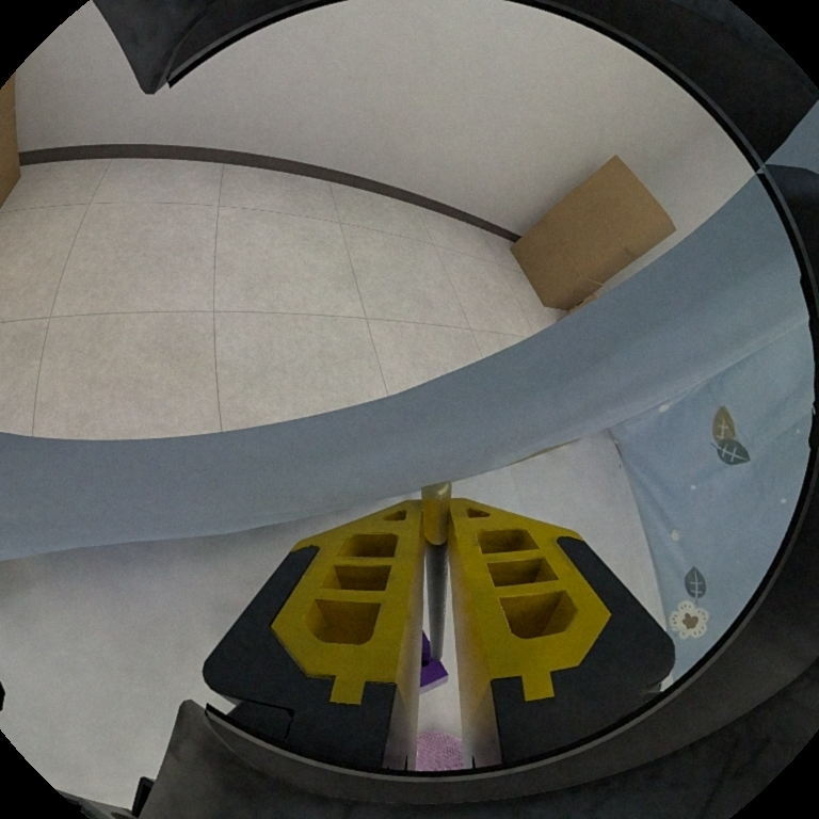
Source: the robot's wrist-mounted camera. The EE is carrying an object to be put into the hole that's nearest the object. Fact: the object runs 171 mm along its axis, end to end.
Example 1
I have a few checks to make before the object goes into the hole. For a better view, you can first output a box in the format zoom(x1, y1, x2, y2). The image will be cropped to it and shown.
zoom(390, 610, 500, 720)
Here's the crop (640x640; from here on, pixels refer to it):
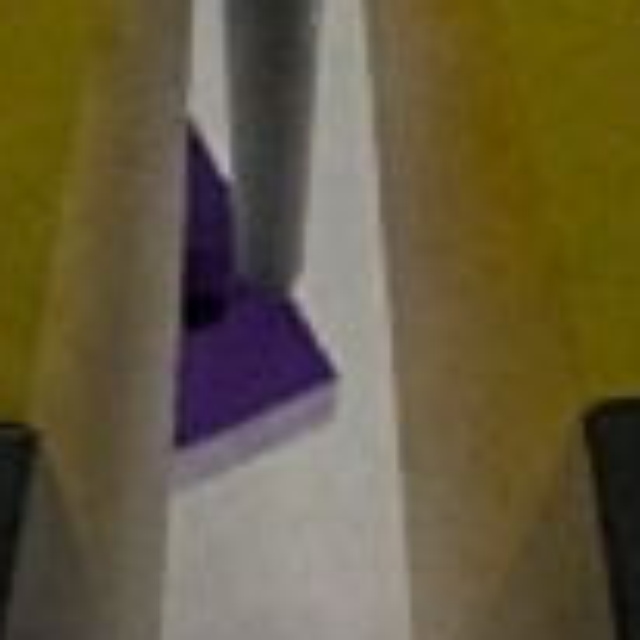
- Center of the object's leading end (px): [270, 267]
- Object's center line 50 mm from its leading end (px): [271, 144]
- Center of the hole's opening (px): [191, 288]
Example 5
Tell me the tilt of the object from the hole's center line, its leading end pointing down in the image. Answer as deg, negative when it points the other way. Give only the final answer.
1
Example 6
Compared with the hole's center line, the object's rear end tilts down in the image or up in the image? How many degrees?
Up, 1°
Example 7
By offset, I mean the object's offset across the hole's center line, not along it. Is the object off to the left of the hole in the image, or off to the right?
It's off to the right.
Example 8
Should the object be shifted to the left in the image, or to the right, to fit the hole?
It should be shifted to the left.
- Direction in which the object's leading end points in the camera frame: [0.06, 0.79, 0.61]
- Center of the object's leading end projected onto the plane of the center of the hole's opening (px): [270, 274]
